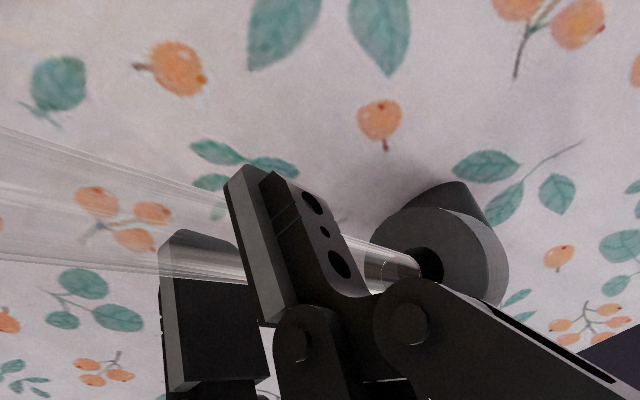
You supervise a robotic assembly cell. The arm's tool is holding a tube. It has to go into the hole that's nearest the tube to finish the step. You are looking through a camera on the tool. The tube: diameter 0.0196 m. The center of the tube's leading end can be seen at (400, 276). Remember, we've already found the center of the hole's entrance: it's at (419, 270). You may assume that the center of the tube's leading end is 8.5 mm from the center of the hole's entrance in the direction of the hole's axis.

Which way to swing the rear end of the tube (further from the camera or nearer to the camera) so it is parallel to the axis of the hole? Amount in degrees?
2° further
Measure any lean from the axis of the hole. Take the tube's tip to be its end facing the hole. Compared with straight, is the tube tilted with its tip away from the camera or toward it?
It's tilted with its tip away from the camera.
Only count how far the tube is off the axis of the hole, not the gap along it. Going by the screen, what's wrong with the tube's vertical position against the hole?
It's low
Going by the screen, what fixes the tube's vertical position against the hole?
Bring it higher
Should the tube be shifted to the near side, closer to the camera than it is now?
Yes
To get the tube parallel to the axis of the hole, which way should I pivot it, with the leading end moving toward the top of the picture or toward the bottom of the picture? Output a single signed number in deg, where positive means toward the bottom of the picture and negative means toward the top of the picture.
-8
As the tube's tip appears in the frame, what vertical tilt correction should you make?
Tip tilted up
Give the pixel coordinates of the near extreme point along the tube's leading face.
(421, 274)
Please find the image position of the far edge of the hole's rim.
(397, 273)
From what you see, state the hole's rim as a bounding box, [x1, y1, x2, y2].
[397, 246, 443, 295]
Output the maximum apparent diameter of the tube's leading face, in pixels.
46
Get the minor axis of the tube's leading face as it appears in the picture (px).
42
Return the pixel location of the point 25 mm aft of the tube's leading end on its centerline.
(372, 270)
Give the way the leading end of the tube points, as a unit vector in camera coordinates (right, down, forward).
[0.58, 0.24, 0.78]
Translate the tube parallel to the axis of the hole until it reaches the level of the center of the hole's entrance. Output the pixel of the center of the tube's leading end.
(408, 275)
